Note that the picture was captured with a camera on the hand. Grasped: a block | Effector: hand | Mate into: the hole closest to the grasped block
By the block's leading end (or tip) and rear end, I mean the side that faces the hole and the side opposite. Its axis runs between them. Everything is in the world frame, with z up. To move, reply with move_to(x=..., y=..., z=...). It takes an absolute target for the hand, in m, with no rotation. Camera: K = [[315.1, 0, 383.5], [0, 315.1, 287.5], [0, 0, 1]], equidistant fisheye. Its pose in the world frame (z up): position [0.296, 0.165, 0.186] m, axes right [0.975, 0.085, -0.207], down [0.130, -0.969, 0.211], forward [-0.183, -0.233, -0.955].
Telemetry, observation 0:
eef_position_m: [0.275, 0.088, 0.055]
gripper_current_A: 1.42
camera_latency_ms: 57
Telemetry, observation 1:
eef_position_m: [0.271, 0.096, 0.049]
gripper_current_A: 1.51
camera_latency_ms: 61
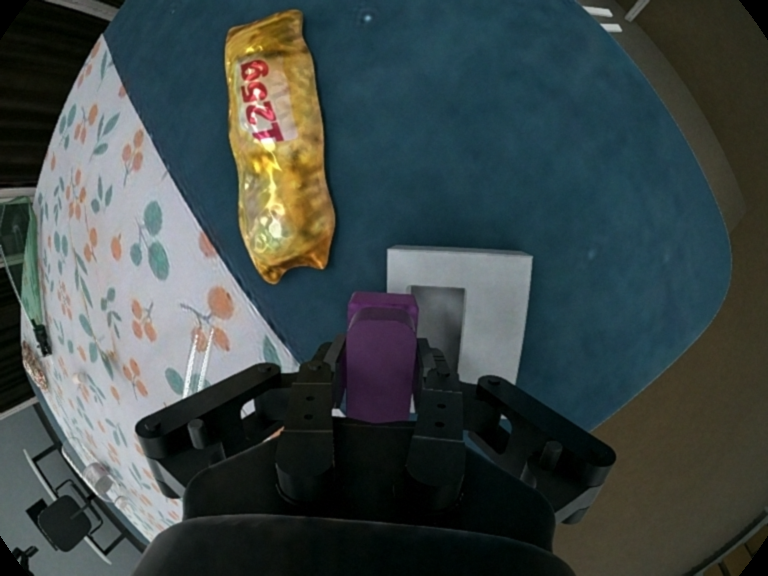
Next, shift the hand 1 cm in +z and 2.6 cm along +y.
move_to(x=0.271, y=0.122, z=0.059)
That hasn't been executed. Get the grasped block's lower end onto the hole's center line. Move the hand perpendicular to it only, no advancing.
move_to(x=0.297, y=0.100, z=0.049)
